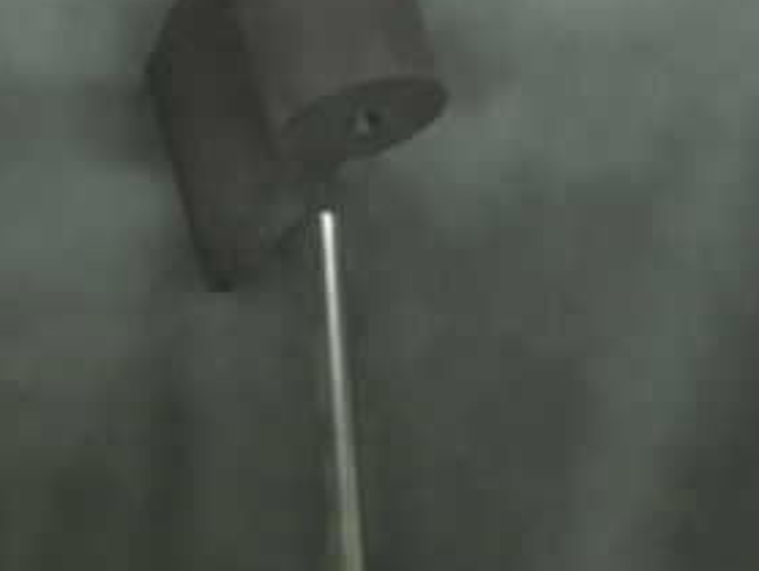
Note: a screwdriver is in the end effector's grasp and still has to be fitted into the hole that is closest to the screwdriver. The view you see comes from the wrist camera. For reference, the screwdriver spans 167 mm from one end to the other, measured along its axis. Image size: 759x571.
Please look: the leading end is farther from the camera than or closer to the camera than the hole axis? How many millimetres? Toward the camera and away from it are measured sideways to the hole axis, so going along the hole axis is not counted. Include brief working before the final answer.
Leading end at (325, 214), hole at (362, 122)
Gap along the axis ≈ 7.1 mm
Pushed straight in, it lands at (309, 163)
Its miss has a component of 23.5 px farther from the camera
Scale that way ≈ 3.16 px/mm
Offset = 23.5 / 3.16 = 7.4 mm
Final answer: farther, 7.4 mm
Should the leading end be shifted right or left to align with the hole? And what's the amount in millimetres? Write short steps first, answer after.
Leading end at (325, 214), hole at (362, 122)
Gap along the axis ≈ 7.1 mm
Pushed straight in, it lands at (309, 163)
Its miss has a component of 62.7 px left
Scale that way ≈ 8.07 px/mm
Offset = 62.7 / 8.07 = 7.8 mm
Final answer: right, 7.8 mm
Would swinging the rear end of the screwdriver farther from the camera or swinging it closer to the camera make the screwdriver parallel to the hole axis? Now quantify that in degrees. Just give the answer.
farther, 4°
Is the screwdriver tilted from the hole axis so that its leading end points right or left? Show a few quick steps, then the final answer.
Leading end at (325, 214)
30 mm back along its center line: (343, 446)
If it were straight, that would be at (394, 439)
The difference has a component of 50.8 px left
At about 8.34 px/mm, that's 50.8 / 8.34 = 6.1 mm
Its rear end leans asin(6.1 / 30) = 12° that way, so its leading end points right
Final answer: right
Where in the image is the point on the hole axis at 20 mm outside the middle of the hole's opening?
(410, 273)
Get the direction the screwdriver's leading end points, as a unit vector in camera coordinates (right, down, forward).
[-0.10, -0.96, 0.28]
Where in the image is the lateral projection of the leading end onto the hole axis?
(379, 175)
